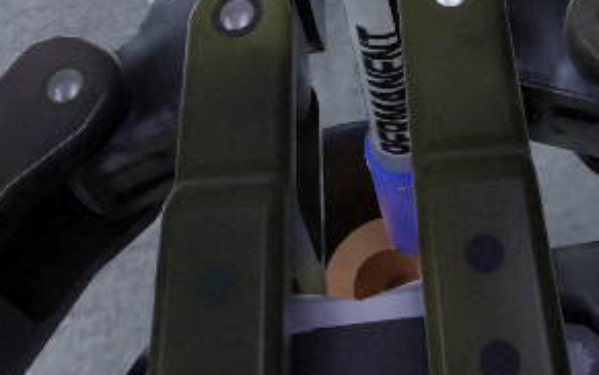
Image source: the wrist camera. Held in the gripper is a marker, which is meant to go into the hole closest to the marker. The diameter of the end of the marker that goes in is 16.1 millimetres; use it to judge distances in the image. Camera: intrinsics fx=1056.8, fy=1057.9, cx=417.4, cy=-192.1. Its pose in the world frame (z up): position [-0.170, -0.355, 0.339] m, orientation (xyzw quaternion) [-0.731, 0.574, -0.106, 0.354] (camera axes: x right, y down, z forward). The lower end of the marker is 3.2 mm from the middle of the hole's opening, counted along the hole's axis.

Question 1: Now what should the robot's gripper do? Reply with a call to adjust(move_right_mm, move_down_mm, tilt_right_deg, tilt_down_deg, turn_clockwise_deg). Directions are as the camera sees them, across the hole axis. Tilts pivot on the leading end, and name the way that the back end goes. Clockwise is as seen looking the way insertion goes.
adjust(-8.6, 12.9, -11, 2, 0)

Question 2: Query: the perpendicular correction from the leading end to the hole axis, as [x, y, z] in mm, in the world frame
[-15.0, 3.9, 0.0]

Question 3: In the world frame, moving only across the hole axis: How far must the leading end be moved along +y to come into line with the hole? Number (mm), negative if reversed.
3.9

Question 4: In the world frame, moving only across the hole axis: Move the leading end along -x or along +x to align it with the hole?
-x

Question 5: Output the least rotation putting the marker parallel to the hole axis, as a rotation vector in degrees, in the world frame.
[-9, -5, 0]
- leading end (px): [416, 225]
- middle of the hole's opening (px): [386, 284]
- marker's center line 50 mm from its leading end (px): [400, 137]
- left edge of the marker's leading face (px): [386, 226]
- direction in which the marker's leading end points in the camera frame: [0.07, 0.68, 0.73]
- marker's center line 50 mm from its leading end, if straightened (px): [359, 146]
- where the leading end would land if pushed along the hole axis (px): [419, 229]
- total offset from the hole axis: 15.5 mm
